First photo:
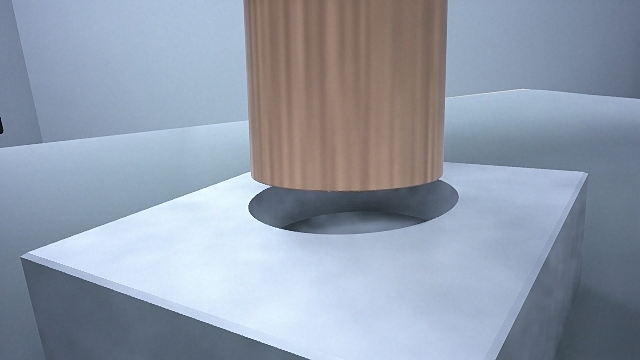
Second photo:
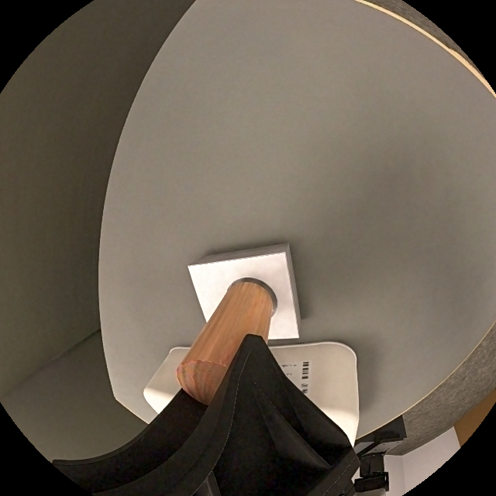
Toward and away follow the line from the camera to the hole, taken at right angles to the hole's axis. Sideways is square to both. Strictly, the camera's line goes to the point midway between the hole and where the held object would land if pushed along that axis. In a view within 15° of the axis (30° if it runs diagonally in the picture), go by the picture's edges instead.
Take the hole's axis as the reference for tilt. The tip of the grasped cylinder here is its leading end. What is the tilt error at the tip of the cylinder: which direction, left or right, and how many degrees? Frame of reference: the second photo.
Left, 4°
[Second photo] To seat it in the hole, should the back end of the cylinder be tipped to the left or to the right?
left
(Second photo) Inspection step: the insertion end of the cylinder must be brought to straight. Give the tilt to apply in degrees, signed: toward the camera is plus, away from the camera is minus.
4°
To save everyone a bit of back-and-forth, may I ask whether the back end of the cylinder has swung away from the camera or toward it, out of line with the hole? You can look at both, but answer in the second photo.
Toward
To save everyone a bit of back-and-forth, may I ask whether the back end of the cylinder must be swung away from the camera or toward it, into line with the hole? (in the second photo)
Away
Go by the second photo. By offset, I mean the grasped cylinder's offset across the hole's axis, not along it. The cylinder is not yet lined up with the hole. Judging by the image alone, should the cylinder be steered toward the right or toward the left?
Toward the right
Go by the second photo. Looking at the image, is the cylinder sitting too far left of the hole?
Yes
